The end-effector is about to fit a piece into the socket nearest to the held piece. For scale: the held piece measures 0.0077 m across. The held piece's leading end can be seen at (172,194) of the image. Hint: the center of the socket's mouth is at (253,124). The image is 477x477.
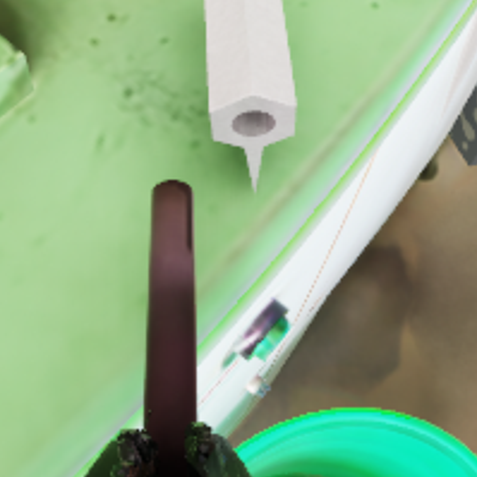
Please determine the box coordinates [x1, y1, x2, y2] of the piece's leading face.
[151, 179, 193, 207]

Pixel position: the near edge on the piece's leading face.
(170,179)

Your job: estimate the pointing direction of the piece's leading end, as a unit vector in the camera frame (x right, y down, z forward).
[0.02, -0.64, 0.77]

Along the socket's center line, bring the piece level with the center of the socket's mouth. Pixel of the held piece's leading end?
(172,129)

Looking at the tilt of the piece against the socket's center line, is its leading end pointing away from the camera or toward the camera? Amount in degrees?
away, 14°

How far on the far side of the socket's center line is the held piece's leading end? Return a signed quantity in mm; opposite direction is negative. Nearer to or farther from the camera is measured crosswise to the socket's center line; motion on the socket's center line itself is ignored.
+0.7

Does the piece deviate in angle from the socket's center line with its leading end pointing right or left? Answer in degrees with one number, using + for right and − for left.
-1

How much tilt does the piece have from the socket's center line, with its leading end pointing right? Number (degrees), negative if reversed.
-1

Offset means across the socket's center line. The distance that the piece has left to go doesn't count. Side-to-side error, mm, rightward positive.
-15.4 mm

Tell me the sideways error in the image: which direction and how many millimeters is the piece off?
Left, 15.4 mm
